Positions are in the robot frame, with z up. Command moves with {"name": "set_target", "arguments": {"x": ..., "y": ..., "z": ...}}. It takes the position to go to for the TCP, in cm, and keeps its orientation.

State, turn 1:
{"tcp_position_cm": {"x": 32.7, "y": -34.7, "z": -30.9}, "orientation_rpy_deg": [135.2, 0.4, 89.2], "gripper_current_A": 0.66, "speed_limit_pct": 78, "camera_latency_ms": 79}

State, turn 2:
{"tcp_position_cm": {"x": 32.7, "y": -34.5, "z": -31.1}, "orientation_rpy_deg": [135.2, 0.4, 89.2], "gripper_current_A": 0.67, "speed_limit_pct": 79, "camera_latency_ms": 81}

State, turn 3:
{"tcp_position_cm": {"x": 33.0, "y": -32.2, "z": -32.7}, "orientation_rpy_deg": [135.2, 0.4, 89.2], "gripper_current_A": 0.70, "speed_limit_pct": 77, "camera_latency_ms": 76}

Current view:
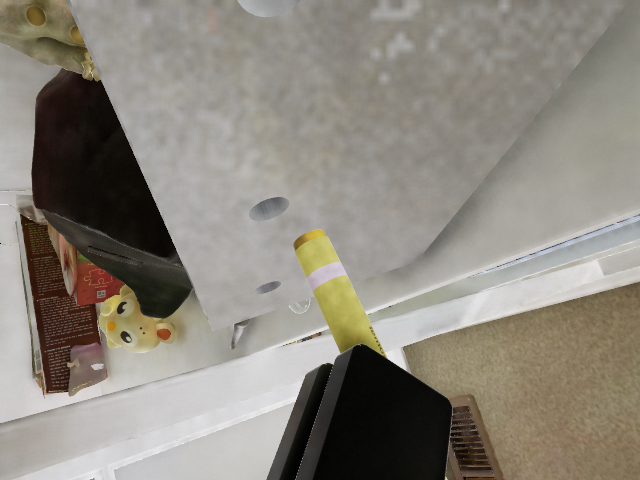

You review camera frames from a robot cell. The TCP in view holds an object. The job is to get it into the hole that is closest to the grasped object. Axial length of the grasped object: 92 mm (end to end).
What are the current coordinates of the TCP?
{"x": 33.0, "y": -32.2, "z": -32.7}
